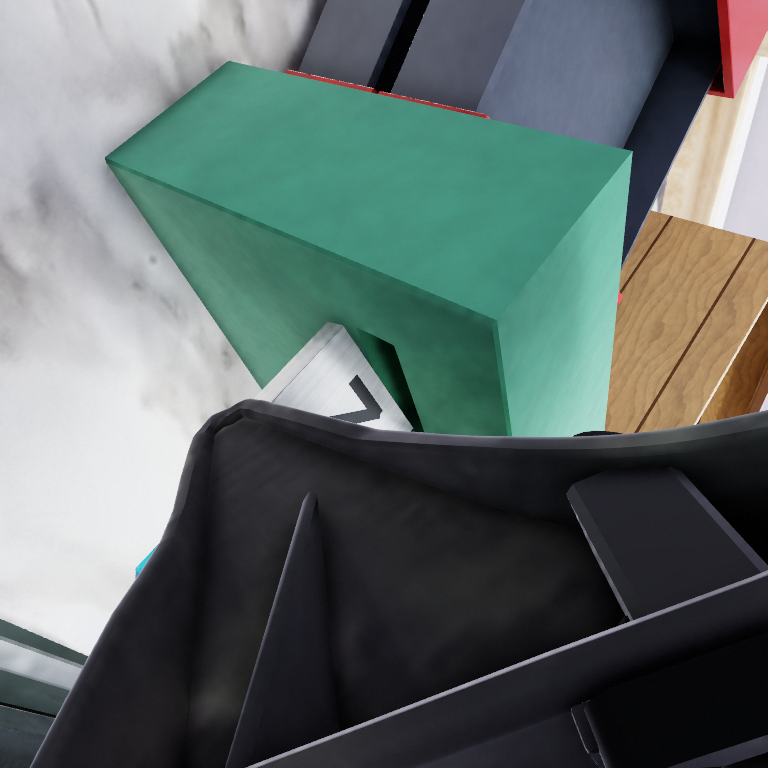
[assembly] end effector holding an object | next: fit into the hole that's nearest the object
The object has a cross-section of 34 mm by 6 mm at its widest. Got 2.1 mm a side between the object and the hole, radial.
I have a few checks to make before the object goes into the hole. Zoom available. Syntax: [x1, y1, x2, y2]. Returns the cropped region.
[250, 250, 480, 480]
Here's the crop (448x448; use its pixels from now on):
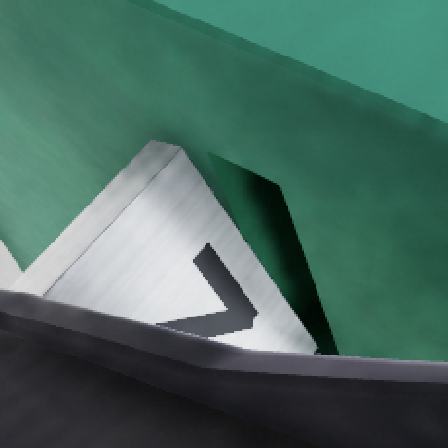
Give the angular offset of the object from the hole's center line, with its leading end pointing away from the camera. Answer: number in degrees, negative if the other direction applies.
0.0
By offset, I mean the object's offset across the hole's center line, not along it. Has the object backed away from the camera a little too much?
Yes
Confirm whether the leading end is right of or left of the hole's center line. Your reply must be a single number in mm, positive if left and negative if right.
5
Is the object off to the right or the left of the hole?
It's off to the left.
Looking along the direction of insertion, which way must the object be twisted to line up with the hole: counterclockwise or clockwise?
clockwise
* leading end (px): (240, 248)
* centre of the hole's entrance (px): (282, 271)
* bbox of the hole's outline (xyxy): [206, 149, 345, 372]
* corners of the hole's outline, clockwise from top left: (206, 149), (280, 185), (345, 372), (283, 337)
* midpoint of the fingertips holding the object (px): (136, 396)
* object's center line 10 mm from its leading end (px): (185, 310)
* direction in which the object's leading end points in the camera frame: [0.62, -0.71, 0.34]
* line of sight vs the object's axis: 70.4°
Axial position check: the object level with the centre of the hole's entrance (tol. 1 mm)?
yes
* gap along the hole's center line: 1 mm
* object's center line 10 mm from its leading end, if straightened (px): (186, 310)
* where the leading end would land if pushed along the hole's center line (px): (242, 245)
